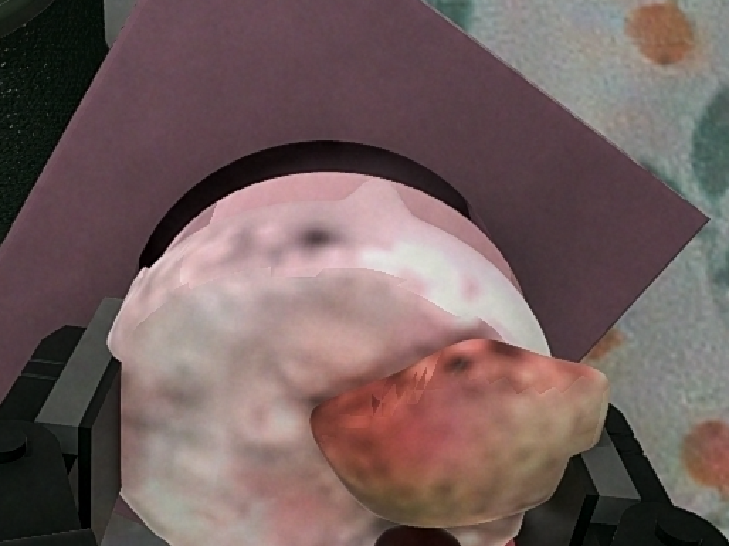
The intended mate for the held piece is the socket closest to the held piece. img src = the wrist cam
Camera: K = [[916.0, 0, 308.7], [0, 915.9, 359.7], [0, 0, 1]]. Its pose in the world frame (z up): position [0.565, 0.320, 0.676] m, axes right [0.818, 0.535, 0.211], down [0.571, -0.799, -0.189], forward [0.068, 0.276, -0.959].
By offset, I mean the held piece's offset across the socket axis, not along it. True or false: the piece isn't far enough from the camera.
True
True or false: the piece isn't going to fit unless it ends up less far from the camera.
False
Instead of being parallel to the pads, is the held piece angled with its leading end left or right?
Right
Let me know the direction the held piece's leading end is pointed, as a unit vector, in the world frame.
[-0.21, 0.75, -0.62]
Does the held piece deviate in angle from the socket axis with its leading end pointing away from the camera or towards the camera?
Towards
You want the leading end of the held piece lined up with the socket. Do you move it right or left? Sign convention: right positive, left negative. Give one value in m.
-0.002
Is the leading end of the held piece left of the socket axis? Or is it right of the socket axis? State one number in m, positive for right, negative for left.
0.002
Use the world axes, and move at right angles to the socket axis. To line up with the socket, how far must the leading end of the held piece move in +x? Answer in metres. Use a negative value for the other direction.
0.002
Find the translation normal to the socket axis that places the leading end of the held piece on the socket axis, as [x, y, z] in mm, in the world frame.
[2.4, -4.0, -4.1]
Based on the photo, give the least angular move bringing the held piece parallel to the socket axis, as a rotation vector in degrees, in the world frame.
[-11, 1, 5]
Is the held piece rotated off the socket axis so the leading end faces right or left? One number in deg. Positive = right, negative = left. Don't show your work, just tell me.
11
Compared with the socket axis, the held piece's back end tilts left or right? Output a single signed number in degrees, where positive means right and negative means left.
-11
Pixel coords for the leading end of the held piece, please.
[334, 341]
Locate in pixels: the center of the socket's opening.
[319, 326]
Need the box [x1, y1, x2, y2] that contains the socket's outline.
[127, 141, 505, 478]
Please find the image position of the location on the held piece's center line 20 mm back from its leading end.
[324, 421]
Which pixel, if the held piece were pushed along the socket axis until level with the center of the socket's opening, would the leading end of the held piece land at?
[325, 296]
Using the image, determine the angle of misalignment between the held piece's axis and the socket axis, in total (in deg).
13
